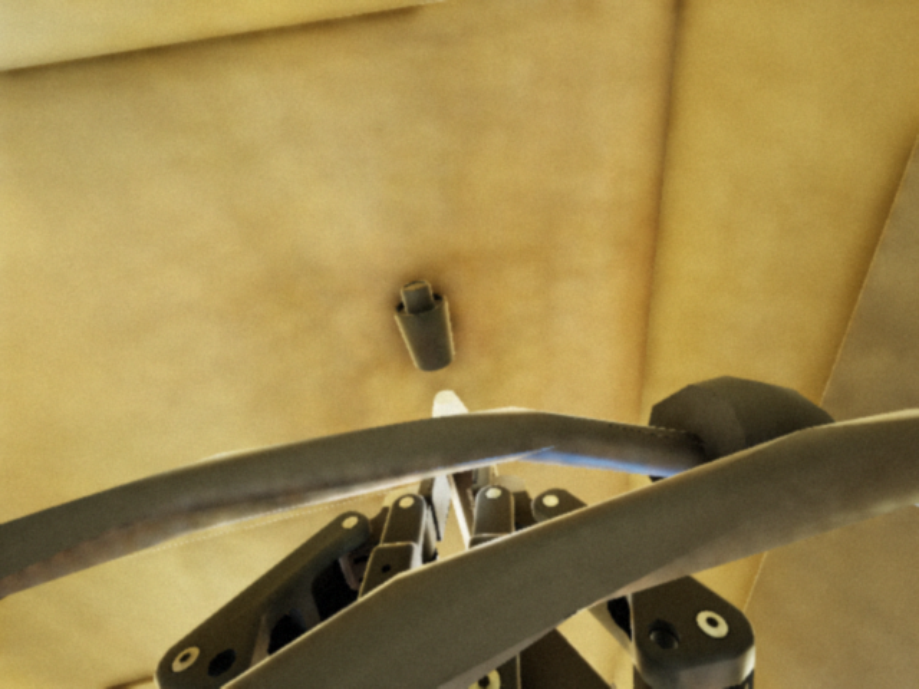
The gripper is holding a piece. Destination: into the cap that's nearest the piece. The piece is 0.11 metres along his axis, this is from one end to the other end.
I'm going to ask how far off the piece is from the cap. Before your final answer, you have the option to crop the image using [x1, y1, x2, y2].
[350, 340, 500, 490]
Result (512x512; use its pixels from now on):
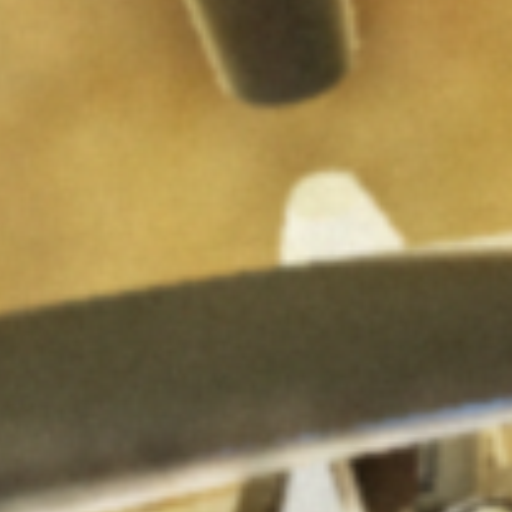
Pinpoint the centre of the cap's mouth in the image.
(289, 66)
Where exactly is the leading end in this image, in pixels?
(324, 196)
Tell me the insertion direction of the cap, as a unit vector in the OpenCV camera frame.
[-0.20, -0.85, -0.48]
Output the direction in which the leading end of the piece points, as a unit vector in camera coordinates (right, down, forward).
[-0.17, -0.82, -0.55]
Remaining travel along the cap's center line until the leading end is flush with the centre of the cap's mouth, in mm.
12.0 mm
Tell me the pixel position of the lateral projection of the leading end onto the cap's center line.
(313, 153)
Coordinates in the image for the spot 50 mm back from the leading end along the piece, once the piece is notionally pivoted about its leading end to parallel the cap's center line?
(408, 505)
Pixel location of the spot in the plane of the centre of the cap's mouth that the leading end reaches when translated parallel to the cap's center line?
(299, 106)
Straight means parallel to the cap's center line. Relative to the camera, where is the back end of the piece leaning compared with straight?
Away from the camera
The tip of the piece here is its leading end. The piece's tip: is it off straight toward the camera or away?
Toward, by 5°.
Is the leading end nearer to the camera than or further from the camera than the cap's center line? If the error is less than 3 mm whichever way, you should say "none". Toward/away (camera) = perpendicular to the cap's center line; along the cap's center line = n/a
Nearer
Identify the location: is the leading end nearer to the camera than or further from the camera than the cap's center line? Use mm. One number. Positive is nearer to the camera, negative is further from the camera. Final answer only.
8.6
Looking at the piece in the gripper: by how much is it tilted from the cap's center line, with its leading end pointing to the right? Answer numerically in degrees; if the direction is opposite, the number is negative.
0
